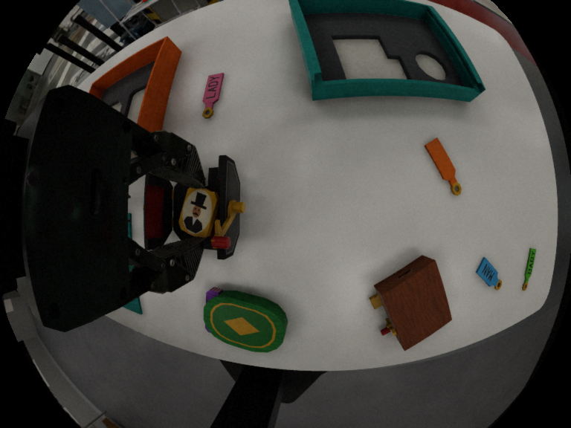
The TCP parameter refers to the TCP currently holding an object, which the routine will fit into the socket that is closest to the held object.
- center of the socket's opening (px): [200, 212]
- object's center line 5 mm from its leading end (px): [197, 211]
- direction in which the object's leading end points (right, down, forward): [0.17, 0.01, 0.99]
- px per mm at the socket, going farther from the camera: 0.8
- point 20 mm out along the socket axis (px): [189, 212]
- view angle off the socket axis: 32.4 degrees
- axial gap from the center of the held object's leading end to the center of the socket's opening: 4 mm
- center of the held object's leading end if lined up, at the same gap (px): [198, 212]
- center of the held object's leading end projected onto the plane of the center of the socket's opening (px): [202, 211]
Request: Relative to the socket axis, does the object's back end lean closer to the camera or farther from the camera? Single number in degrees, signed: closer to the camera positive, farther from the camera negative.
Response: -1.1
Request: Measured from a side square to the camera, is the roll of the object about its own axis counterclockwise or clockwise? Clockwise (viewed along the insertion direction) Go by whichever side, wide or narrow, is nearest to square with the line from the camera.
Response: clockwise
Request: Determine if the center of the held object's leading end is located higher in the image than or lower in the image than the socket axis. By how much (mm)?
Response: 0 mm
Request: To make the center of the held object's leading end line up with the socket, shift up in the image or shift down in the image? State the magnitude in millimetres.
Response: 0 mm
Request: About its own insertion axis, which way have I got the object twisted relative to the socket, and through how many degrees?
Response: Clockwise, through 19.3 degrees.
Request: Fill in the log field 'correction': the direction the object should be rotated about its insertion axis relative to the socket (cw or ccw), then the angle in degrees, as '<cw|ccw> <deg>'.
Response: ccw 19.3
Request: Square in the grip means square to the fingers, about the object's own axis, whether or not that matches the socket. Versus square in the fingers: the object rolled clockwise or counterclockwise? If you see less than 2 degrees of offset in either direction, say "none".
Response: clockwise
